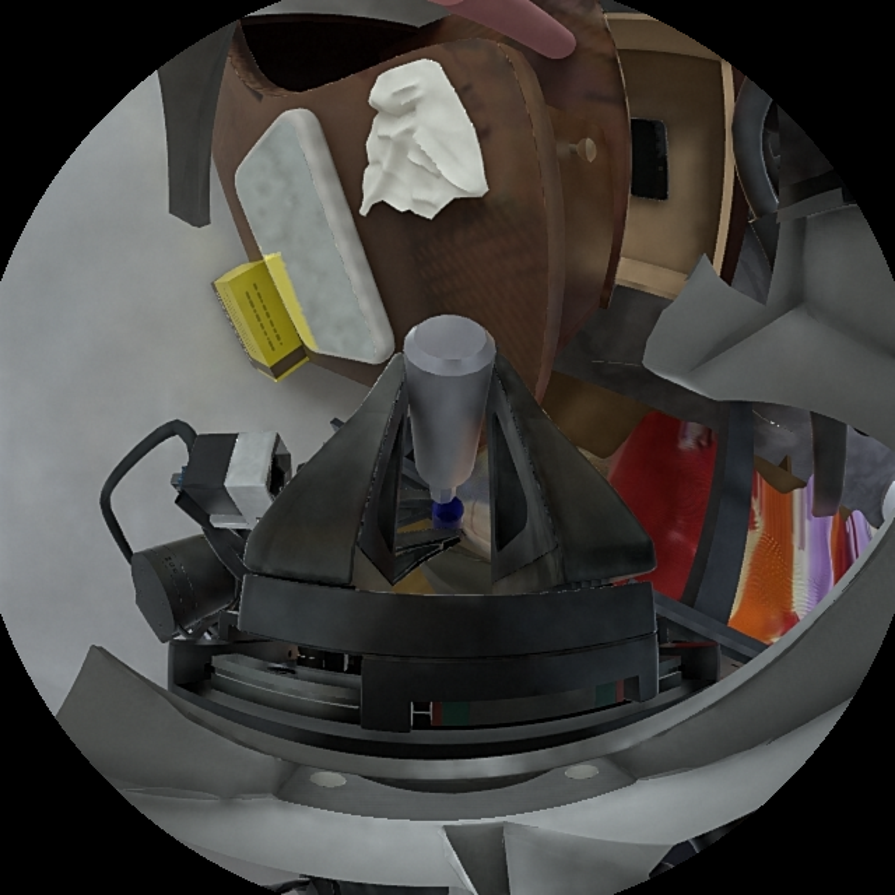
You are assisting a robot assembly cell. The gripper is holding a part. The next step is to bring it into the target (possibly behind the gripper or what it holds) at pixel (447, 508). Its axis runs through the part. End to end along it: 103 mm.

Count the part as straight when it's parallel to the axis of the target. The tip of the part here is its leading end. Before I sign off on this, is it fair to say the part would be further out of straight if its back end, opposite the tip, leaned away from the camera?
No
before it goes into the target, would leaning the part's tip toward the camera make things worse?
no
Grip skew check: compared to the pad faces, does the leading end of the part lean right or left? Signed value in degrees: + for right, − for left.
+1
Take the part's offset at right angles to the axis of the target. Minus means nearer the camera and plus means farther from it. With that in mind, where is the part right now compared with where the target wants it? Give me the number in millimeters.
+4.1 mm
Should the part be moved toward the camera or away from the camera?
toward the camera
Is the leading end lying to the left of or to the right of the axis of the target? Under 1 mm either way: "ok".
Left
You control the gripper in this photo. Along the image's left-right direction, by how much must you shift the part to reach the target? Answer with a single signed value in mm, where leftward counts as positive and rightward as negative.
-3.5 mm
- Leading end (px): (442, 492)
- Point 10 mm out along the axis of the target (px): (448, 500)
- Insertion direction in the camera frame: [-0.03, 0.60, 0.80]
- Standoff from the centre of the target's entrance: 11.2 mm
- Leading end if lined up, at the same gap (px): (448, 499)
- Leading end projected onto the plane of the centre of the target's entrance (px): (442, 501)
